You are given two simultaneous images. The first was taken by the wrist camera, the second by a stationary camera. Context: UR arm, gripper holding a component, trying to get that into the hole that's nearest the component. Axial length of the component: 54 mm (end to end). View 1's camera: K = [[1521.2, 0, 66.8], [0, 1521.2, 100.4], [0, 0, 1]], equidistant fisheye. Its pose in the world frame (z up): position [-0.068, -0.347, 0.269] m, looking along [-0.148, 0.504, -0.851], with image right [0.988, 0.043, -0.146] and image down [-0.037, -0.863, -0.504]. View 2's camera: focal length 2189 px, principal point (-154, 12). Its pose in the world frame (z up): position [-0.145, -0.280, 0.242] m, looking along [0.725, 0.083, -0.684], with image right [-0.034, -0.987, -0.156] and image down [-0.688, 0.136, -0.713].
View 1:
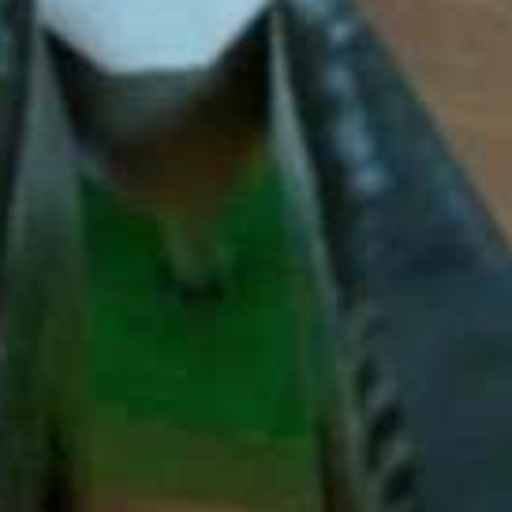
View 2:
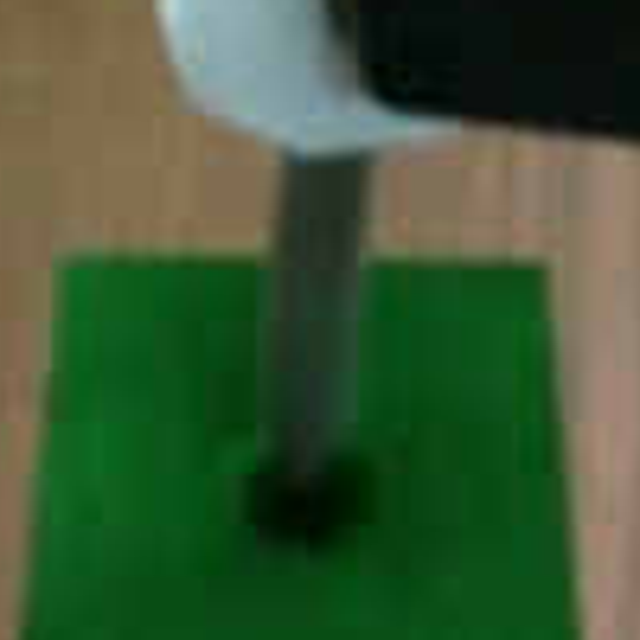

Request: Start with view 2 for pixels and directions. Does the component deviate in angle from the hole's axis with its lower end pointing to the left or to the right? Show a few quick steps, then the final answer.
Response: Lower end at (301, 471)
30 mm back along its center line: (330, 69)
If it were straight, that would be at (291, 81)
The difference has a component of 39.3 px to the right
At about 23.24 px/mm, that's 39.3 / 23.24 = 1.7 mm
Its rear end leans asin(1.7 / 30) = 3° that way, so its lower end points to the left
=> left
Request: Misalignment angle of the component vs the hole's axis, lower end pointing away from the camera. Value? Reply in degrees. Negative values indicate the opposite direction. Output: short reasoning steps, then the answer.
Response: If it were straight, the component would be seen about 34° from end-on
It's seen about 36° from end-on
Its rear end leans 36 - 34 = 2° further from the camera, so its lower end points nearer to the camera
=> -2
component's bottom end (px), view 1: (200, 279)
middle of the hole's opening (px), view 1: (200, 282)
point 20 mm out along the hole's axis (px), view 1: (183, 183)
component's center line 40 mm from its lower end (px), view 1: (168, 75)
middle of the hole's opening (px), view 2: (296, 485)
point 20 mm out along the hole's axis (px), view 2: (290, 247)
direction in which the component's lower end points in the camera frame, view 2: [0.10, 0.73, 0.68]
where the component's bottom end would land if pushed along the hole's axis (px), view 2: (301, 484)
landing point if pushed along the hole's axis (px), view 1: (201, 284)
